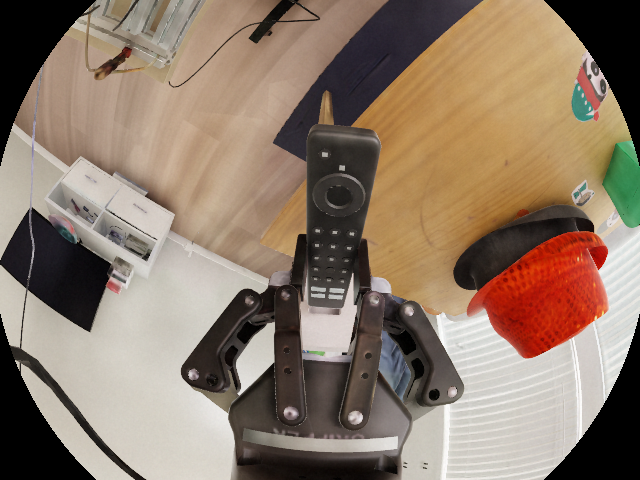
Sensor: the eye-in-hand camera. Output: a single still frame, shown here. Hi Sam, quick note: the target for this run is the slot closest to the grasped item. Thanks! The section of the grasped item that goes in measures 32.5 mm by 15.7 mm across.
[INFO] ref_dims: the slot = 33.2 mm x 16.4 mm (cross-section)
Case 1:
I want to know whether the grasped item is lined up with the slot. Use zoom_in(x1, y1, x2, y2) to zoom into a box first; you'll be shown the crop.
zoom_in(230, 180, 400, 350)
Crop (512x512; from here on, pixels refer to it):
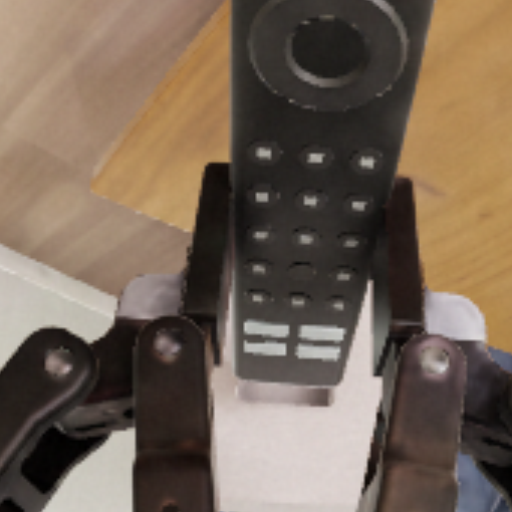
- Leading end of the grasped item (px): [288, 365]
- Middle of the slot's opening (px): [286, 381]
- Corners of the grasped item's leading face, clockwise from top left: [241, 340], [337, 348], [337, 391], [237, 383]
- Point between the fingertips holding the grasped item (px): [308, 193]
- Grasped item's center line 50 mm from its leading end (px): [301, 266]
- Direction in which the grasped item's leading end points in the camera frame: [-0.04, 0.69, 0.72]
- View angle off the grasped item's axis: 29°
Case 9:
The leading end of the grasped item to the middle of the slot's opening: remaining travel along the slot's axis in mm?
Hard to tell at this size: roughly 12 to 36 mm. A closer look would settle it.
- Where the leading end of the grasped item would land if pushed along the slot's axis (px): [283, 394]
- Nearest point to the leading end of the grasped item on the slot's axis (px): [291, 352]
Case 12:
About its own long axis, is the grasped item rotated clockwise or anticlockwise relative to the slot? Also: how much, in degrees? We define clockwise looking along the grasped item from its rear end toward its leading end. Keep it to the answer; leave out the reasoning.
Clockwise, 1°
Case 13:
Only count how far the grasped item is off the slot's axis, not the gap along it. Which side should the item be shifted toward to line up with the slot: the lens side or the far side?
the far side
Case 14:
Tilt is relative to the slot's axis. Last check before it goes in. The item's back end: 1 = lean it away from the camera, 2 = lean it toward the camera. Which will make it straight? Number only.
2
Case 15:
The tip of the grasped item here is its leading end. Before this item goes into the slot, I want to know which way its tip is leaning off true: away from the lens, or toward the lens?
Toward the lens
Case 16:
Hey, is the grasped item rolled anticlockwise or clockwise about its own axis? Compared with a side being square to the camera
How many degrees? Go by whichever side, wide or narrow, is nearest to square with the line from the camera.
Anticlockwise, 3°
